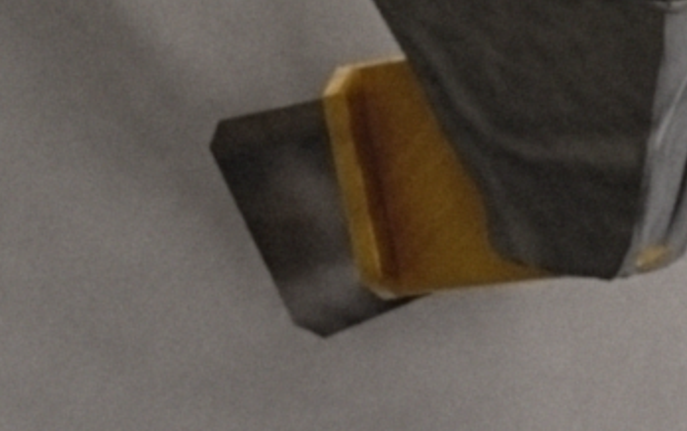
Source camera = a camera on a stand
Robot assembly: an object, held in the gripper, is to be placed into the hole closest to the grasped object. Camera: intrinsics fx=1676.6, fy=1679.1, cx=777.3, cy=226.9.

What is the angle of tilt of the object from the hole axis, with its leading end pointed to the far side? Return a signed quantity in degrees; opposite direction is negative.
-0.7
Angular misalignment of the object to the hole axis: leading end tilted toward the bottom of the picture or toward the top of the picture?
Up
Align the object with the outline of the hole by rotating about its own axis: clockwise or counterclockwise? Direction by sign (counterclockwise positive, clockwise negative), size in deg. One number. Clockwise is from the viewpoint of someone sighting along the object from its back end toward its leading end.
0.6
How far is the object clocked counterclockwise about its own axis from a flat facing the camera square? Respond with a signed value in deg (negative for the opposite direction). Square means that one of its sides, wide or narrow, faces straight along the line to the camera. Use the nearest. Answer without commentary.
4.0
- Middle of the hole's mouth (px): [384, 194]
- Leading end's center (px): [455, 157]
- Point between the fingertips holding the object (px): [570, 209]
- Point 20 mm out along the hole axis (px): [563, 96]
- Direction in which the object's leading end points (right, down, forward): [-0.92, 0.11, 0.38]
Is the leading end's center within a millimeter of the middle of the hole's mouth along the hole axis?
No
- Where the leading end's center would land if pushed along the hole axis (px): [386, 195]
